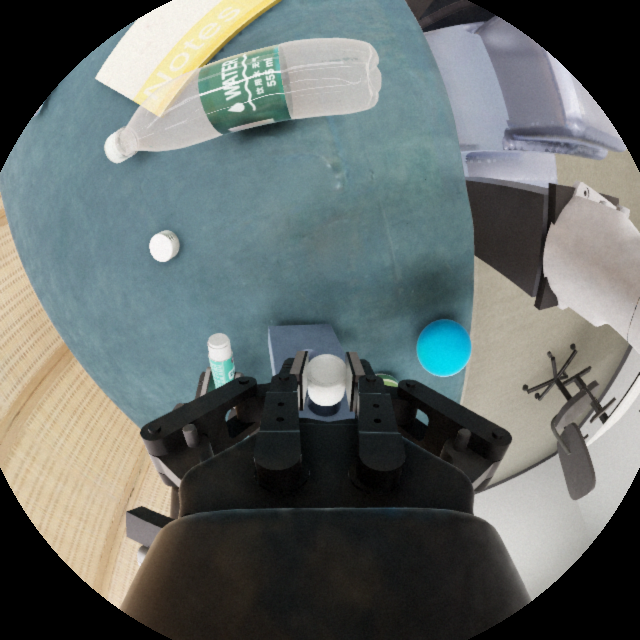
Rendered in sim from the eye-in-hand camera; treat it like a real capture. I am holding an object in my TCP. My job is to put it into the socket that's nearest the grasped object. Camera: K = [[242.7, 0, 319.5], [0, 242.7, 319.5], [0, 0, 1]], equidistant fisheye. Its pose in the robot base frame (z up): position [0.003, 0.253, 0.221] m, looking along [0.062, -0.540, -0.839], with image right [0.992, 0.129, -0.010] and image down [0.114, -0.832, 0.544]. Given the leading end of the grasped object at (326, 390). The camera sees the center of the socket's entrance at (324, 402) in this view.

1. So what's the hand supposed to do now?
Tilt the object's back end 6 degrees to the right and 12 degrees away from the viewer, pivoting on its leading end. Move the object 3 mm away from the viewer. Then guide it straight in.
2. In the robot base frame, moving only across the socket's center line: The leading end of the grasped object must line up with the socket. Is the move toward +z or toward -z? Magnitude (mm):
3 mm -z
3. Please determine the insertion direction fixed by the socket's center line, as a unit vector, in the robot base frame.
[0.00, -1.00, 0.00]
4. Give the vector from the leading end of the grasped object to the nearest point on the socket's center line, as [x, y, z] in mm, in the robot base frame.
[1.1, 0.0, -3.3]
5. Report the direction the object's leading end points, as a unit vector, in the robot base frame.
[0.13, -0.97, -0.19]
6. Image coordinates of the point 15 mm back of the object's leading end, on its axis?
(326, 378)
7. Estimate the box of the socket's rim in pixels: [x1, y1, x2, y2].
[306, 389, 340, 416]
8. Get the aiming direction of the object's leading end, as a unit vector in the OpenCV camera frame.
[0.01, 0.72, 0.69]
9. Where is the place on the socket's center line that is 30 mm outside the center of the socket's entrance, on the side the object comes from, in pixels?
(330, 375)
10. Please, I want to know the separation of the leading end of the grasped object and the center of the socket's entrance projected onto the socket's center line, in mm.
19
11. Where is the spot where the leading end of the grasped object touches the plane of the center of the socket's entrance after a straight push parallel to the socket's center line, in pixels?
(322, 405)
